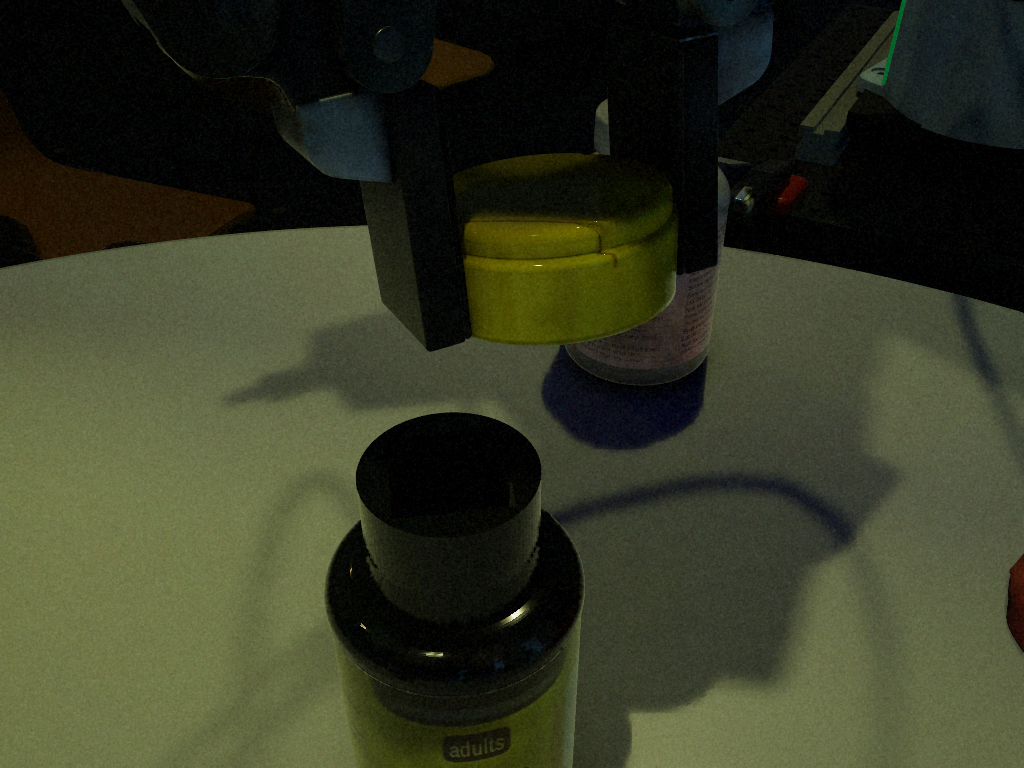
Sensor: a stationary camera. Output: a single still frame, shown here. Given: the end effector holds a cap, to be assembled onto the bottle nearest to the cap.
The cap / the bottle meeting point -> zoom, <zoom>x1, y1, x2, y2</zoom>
<zoom>250, 20, 820, 590</zoom>
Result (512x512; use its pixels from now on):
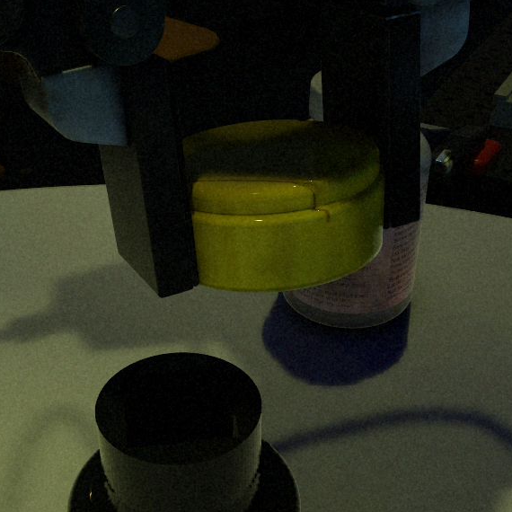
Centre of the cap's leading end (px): (271, 242)
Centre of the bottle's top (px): (178, 404)
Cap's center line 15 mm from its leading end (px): (265, 162)
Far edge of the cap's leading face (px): (266, 202)
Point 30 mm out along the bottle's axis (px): (170, 277)
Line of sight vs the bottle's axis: 48°
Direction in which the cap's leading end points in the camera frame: [0.08, 0.87, 0.48]
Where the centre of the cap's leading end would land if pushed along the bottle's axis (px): (267, 378)
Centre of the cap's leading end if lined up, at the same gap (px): (170, 266)

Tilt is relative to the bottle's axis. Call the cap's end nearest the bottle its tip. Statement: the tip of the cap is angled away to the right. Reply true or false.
true

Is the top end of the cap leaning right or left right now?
Left

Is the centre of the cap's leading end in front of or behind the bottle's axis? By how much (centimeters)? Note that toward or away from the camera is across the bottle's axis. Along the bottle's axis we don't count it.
Behind, 0.7 cm

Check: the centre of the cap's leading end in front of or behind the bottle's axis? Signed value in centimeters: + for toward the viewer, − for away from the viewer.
-0.7

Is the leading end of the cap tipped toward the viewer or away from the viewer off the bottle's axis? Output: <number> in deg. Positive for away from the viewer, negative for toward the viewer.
-8

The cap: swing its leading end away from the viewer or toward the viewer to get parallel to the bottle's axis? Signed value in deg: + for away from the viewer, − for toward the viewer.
+8

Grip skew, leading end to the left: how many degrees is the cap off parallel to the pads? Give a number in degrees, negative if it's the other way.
+1
